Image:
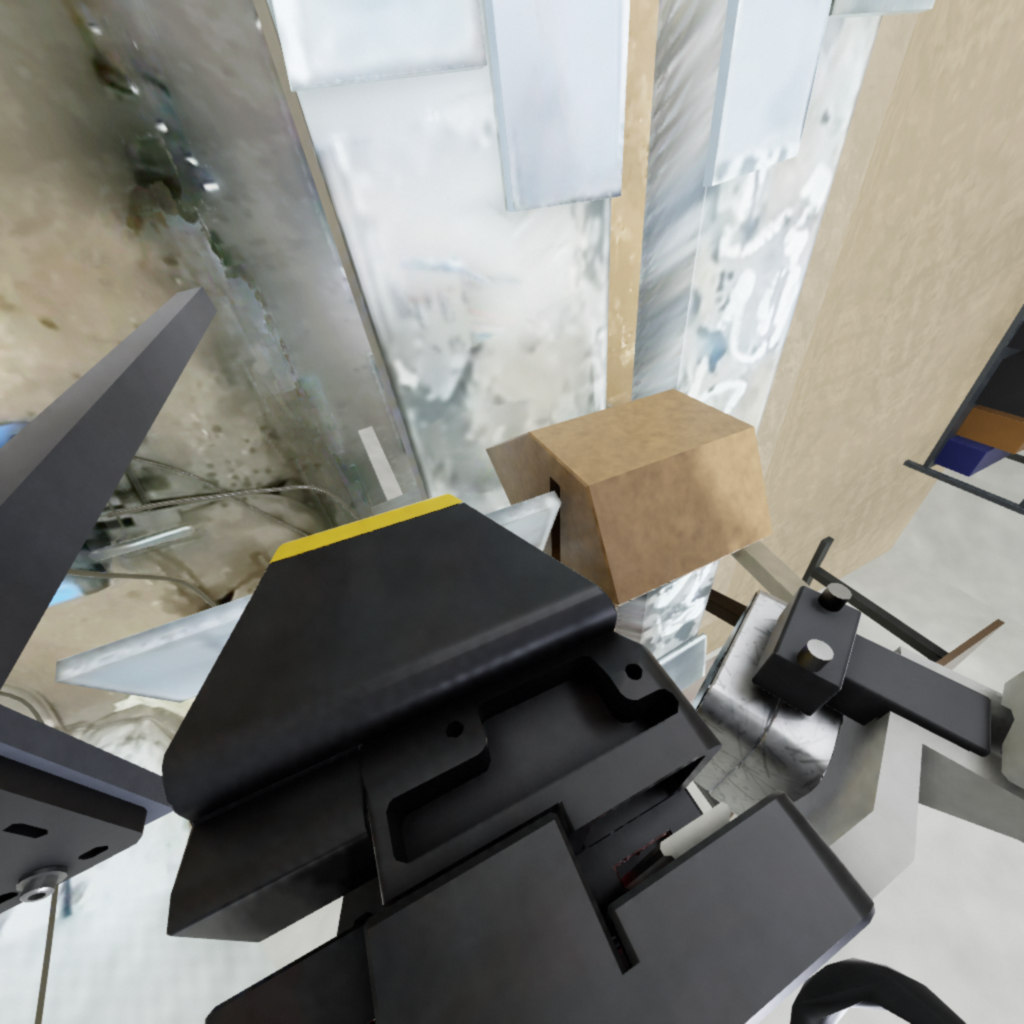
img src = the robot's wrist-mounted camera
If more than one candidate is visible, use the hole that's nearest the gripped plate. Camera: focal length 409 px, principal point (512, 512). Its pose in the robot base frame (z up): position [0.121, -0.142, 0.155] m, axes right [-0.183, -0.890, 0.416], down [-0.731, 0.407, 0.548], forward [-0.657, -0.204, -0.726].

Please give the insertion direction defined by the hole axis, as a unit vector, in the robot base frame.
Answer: [-0.11, -0.99, 0.00]

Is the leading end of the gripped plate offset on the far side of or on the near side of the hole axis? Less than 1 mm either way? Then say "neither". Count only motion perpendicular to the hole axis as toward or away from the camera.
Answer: Far side

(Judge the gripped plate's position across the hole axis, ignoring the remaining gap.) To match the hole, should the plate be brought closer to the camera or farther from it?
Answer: Closer

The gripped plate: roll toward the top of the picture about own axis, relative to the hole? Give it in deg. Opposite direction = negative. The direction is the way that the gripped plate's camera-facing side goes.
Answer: -22

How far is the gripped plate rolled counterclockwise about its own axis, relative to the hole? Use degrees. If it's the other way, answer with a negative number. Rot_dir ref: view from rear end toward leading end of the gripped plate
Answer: -22

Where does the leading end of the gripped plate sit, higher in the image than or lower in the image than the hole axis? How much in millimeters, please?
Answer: Higher, 2.2 mm

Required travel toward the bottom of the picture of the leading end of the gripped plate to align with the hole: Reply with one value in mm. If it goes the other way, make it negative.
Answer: +2.2

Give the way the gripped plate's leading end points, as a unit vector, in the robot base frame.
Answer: [-0.12, -0.99, 0.00]

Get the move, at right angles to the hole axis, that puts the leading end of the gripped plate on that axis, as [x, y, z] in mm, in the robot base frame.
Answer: [0.3, 0.0, 3.3]

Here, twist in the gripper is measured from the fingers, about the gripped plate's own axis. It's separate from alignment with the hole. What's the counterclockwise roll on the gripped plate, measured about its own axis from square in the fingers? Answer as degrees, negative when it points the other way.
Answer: -18

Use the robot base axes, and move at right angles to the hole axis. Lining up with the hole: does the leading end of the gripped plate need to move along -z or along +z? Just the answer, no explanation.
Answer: +z

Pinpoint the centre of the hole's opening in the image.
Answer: (555, 532)

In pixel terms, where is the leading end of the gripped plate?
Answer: (547, 528)

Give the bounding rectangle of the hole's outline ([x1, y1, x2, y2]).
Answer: [549, 476, 560, 580]

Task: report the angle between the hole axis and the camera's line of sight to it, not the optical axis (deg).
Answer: 69°

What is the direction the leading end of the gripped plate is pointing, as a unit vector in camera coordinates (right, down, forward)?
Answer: [0.91, -0.32, 0.28]

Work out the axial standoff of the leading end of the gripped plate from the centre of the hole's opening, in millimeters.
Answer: 1.3 mm

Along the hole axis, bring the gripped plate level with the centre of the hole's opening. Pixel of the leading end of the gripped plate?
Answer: (550, 527)

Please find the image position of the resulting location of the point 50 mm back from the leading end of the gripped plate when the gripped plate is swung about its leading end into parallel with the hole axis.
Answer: (405, 582)
